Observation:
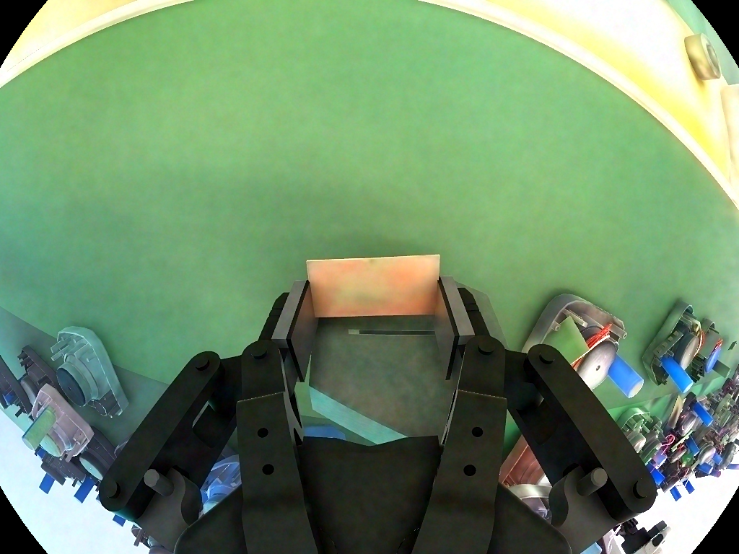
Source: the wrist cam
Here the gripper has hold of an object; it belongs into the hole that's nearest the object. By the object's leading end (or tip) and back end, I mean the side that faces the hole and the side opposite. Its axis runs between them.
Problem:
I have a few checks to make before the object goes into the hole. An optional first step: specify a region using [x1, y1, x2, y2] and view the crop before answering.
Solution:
[200, 130, 510, 440]
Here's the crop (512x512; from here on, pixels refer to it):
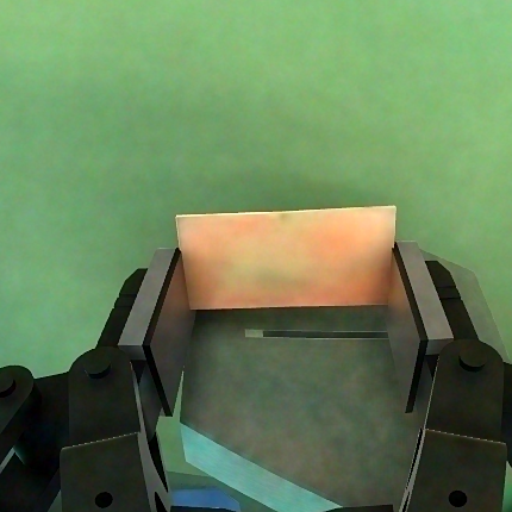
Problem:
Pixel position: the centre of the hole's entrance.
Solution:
(357, 335)
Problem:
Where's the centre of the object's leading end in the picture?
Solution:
(287, 307)
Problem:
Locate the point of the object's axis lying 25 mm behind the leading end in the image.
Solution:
(280, 214)
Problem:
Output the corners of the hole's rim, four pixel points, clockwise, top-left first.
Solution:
(262, 330), (442, 331), (444, 337), (262, 337)
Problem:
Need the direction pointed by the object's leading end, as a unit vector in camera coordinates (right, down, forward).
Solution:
[0.08, 0.91, 0.41]
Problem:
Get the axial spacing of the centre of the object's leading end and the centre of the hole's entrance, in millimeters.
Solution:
11.7 mm
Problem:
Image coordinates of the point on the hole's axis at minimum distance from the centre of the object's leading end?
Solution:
(367, 308)
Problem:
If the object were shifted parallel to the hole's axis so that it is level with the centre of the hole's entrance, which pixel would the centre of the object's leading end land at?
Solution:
(282, 335)
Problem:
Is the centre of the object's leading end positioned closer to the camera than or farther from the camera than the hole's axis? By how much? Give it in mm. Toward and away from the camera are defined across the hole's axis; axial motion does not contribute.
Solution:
closer, 7.2 mm
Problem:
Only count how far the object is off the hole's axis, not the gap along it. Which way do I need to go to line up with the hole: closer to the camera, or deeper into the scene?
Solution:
Deeper into the scene.
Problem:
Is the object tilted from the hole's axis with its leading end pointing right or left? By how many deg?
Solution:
right, 14.7°
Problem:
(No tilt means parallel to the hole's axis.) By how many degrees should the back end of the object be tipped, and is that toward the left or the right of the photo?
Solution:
14.7°, toward the right.
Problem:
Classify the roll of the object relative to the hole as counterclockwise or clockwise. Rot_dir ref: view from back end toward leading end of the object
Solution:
clockwise
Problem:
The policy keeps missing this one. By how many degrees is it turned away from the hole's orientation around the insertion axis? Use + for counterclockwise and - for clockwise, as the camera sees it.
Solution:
-6.2°
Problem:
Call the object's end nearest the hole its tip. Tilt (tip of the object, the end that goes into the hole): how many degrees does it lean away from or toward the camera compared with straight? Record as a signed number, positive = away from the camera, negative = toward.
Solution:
-15.2°
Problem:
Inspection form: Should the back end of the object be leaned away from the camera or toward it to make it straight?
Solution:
The back end should be leaned 15.2° toward the camera.
